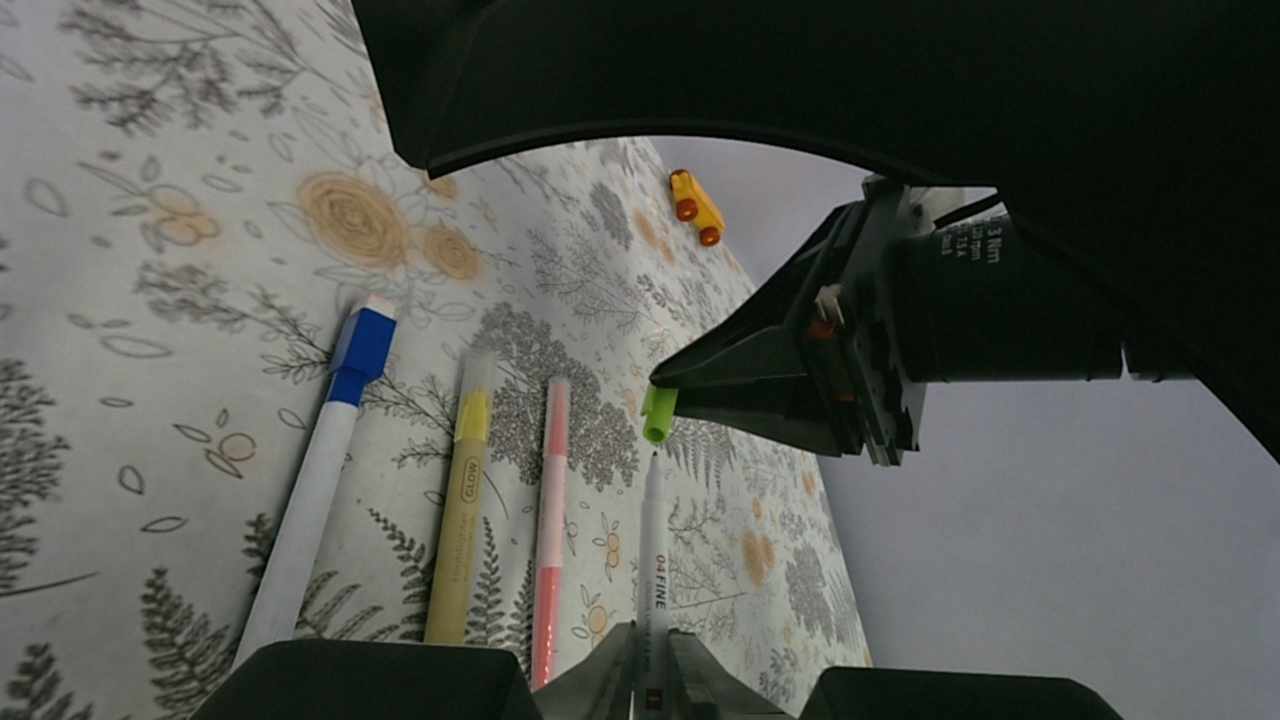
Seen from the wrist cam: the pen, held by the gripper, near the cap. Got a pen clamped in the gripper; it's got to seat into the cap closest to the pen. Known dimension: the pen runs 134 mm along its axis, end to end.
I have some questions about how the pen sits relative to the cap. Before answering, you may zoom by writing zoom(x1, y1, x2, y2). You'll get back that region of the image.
zoom(590, 380, 730, 520)
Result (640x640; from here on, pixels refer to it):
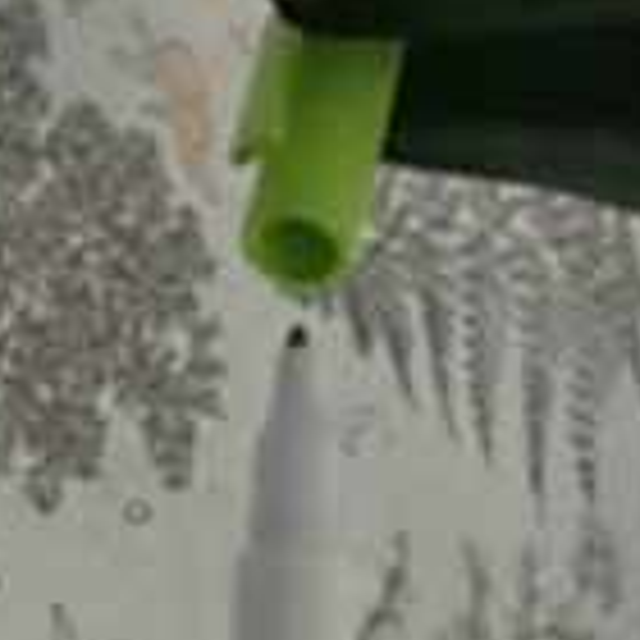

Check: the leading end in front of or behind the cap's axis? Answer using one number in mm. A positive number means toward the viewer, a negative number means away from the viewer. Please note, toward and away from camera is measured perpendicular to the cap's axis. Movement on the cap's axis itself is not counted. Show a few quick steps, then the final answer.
Leading end at (297, 322), cap at (295, 250)
Gap along the axis ≈ 11.2 mm
Pushed straight in, it lands at (319, 234)
Its miss has a component of 21.2 px toward the viewer
Scale that way ≈ 7.32 px/mm
Offset = 21.2 / 7.32 = 2.9 mm
=> 2.9

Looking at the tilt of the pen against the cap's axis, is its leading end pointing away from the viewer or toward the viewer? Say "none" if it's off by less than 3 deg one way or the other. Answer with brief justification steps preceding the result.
If it were straight, the pen would be seen about 49° from end-on
It's seen about 57° from end-on
Its back end leans 57 - 49 = 8° away from the viewer, so its leading end points toward the viewer
=> toward

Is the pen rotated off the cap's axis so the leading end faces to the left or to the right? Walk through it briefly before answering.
Leading end at (297, 322)
20 mm back along its center line: (294, 529)
If it were straight, that would be at (252, 503)
The difference has a component of 47.3 px to the right
At about 12.16 px/mm, that's 47.3 / 12.16 = 3.9 mm
Its back end leans asin(3.9 / 20) = 11° that way, so its leading end points to the left
=> left
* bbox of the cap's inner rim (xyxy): [253, 218, 339, 281]
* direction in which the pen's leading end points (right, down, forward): [0.04, -0.71, 0.70]
